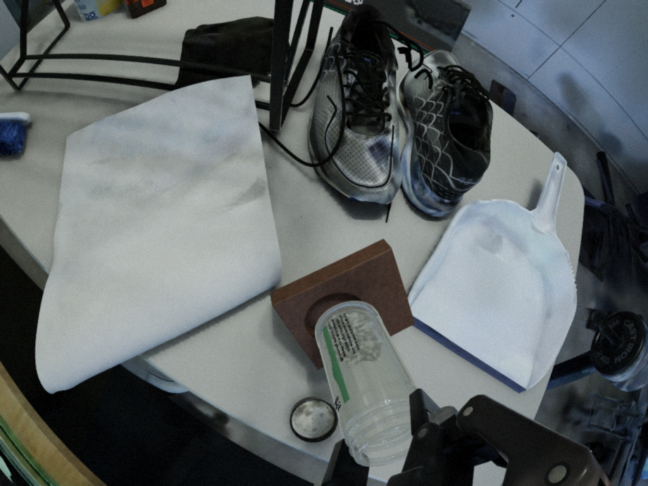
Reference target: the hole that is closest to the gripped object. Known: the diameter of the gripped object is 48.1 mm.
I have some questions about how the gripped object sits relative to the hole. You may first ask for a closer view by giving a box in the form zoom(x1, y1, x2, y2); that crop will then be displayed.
zoom(210, 190, 500, 480)
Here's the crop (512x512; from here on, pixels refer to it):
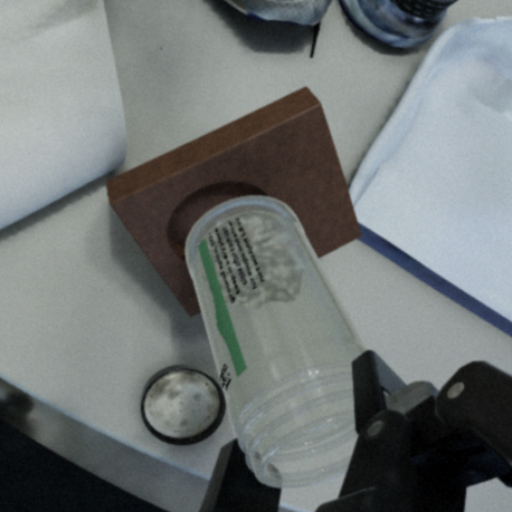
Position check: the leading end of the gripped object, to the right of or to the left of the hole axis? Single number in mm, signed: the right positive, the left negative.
+5.9
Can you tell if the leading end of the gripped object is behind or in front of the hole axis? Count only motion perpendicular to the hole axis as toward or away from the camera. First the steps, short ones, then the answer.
Leading end at [242, 241], hole at [221, 226]
Gap along the axis ≈ 21.3 mm
Pushed straight in, it lands at [229, 209]
Its miss has a component of 13.0 px toward the viewer
Scale that way ≈ 1.67 px/mm
Offset = 13.0 / 1.67 = 7.8 mm
Final answer: in front
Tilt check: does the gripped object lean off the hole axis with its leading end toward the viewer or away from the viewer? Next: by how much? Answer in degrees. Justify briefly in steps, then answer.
If it were straight, the gripped object would be seen about 45° from end-on
It's seen about 43° from end-on
Its tail end leans 45 - 43 = 2° toward the viewer, so its leading end points away from the viewer
Final answer: 2° away
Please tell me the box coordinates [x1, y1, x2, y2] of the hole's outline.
[166, 181, 274, 266]
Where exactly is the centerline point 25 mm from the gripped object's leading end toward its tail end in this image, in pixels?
[259, 283]
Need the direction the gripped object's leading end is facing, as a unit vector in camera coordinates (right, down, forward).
[-0.19, -0.42, 0.89]
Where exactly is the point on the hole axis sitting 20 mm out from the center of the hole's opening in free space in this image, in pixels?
[233, 256]
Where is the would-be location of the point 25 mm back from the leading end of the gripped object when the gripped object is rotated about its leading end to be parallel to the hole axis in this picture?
[260, 284]
